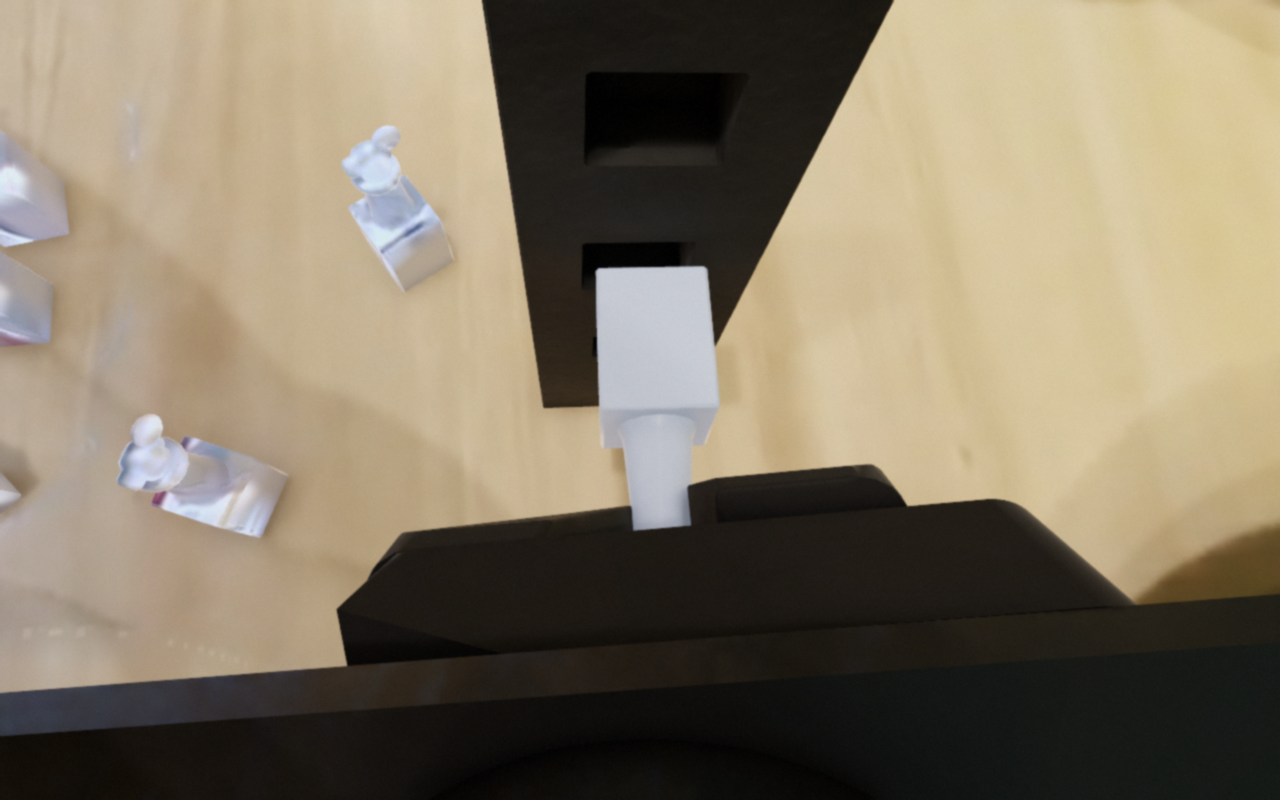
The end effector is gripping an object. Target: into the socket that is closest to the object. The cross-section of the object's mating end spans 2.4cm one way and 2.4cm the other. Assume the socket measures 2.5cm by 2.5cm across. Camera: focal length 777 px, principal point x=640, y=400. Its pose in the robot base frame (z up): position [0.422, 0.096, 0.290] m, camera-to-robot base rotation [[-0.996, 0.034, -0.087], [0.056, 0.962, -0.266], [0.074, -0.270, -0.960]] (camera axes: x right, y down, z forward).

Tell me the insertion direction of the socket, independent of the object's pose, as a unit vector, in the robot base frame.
[0.00, -1.00, 0.00]
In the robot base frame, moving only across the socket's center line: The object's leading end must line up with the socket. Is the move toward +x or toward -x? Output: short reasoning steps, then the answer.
Move to the right ≈ -2.7 mm, along [-0.99, 0.00, 0.10]
Move further from the camera ≈ 1.7 mm, along [-0.10, 0.00, -0.99]
x: -2.7 × -0.99 + 1.7 × -0.1 = 2.5 mm
Answer: +x
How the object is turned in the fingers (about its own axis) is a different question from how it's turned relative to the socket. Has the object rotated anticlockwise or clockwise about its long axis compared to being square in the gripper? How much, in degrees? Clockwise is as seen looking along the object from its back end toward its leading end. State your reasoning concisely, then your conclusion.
Across its leading end, its midline runs from x=596, y=295 to x=700, y=293
Square in the fingers, that would run from x=596, y=298 to x=701, y=289
So it's rolled about 8° clockwise
Answer: 8° clockwise
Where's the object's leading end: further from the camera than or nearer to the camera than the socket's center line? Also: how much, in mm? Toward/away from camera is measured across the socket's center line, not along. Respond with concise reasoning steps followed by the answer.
Leading end at x=648, y=294, socket at x=635, y=267
Gap along the axis ≈ 7.7 mm
Pushed straight in, it lands at x=646, y=263
Its miss has a component of 3.3 px nearer to the camera
Scale that way ≈ 1.86 px/mm
Offset = 3.3 / 1.86 = 1.8 mm
Answer: 1.8 mm nearer
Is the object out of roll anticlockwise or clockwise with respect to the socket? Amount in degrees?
2° anticlockwise
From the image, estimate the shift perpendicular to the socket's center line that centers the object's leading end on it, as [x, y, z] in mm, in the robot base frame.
[2.5, 0.0, -2.0]
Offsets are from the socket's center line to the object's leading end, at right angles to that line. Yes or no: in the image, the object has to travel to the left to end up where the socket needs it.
Yes
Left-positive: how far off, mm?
-2.7 mm
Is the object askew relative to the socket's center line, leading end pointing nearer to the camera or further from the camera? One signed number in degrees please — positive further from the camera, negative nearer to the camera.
7
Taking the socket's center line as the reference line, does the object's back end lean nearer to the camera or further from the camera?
nearer
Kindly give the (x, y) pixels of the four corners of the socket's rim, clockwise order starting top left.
x=582, y=243, x=696, y=241, x=681, y=288, x=581, y=290
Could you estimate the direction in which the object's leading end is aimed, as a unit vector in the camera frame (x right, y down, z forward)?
[-0.05, -0.92, 0.39]
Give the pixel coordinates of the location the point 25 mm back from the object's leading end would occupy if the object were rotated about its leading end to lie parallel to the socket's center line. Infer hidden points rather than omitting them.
x=655, y=399
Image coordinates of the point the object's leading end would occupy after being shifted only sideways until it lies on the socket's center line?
x=637, y=297
